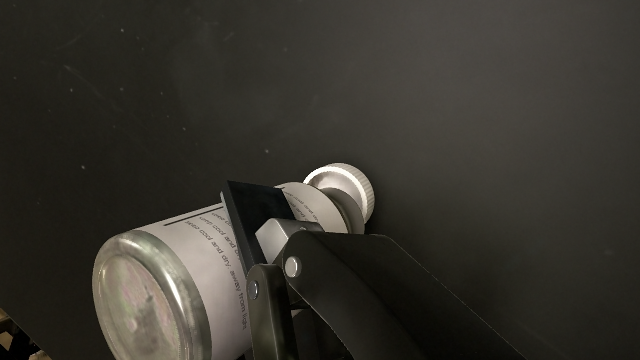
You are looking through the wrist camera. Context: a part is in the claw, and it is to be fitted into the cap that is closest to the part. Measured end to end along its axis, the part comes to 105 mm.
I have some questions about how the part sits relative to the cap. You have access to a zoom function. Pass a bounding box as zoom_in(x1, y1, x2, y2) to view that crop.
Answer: zoom_in(120, 20, 460, 360)
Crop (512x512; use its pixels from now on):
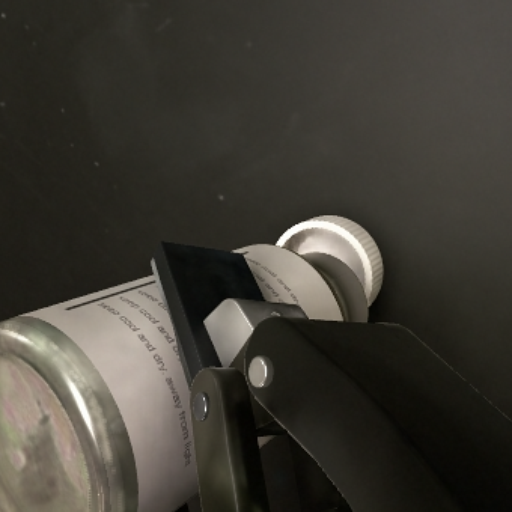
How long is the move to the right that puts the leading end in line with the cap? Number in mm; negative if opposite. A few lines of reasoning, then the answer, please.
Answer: Leading end at [321, 303], cap at [318, 275]
Gap along the axis ≈ 16.6 mm
Pushed straight in, it lands at [339, 290]
Its miss has a component of 20.6 px to the right
Scale that way ≈ 2.64 px/mm
Offset = 20.6 / 2.64 = 7.8 mm
Answer: -7.8
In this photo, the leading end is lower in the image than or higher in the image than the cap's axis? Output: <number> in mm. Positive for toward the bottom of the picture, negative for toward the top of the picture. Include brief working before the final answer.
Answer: Leading end at [321, 303], cap at [318, 275]
Gap along the axis ≈ 16.6 mm
Pushed straight in, it lands at [339, 290]
Its miss has a component of 12.9 px toward the bottom of the picture
Scale that way ≈ 2.72 px/mm
Offset = 12.9 / 2.72 = 4.7 mm
Answer: 4.7
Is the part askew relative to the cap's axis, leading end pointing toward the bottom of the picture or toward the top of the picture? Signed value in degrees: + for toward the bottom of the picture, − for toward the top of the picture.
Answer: -1
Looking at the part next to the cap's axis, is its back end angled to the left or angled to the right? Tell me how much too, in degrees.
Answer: 10° left
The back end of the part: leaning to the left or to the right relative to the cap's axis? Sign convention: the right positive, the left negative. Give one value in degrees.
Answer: -10
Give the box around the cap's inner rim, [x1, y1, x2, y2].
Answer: [275, 227, 365, 322]
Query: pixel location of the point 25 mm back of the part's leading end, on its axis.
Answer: [275, 326]
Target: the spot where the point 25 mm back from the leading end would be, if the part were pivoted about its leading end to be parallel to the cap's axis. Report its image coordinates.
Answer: [288, 327]
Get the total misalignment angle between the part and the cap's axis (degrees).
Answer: 10
